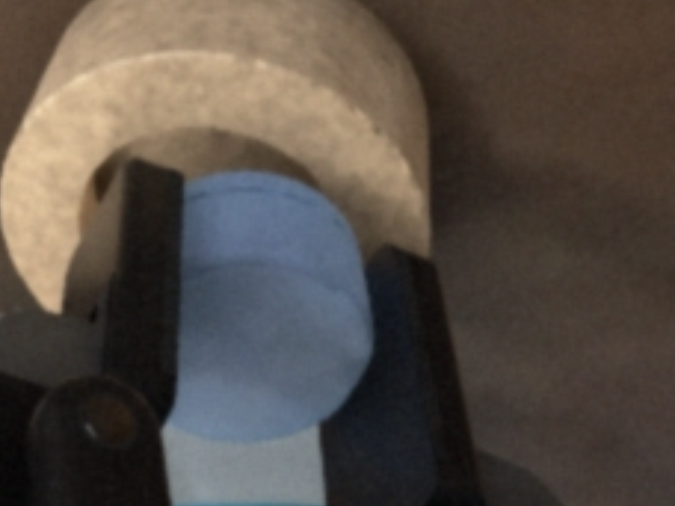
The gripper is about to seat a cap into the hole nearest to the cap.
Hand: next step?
Tilt the cap's back end 9° to the left and 4° away from the viewer, pivoting on its leading end. Move the cap 5 mm to the left and 3 mm away from the viewer. Then guide it straight in.
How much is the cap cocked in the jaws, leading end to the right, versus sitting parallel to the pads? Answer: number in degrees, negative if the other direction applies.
-1
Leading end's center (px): (240, 267)
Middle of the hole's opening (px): (208, 237)
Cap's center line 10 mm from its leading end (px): (244, 321)
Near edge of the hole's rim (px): (228, 130)
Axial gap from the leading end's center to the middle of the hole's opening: 7 mm
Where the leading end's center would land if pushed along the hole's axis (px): (246, 230)
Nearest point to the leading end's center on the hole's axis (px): (201, 273)
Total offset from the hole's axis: 5 mm
